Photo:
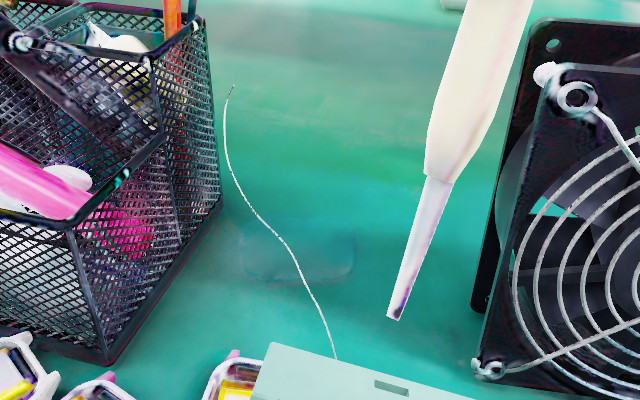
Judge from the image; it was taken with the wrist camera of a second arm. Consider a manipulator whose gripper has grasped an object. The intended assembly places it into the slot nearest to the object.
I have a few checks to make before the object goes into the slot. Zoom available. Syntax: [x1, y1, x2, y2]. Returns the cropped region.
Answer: [260, 110, 550, 400]
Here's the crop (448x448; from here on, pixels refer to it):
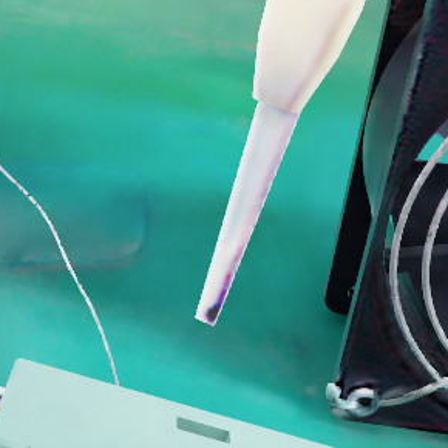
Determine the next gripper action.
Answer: Roll the object 16.1° counterclockwise, as seen from its rear end. Move the object 4.1 mm right and 3.9 mm to the near side. Then guide it straight in.
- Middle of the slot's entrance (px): (203, 430)
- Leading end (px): (205, 321)
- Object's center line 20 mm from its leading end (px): (251, 183)
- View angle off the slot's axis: 61.9°
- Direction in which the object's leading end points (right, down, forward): [-0.27, 0.93, 0.26]
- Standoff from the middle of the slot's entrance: 12.9 mm
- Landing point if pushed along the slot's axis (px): (178, 405)
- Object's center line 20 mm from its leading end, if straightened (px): (249, 181)
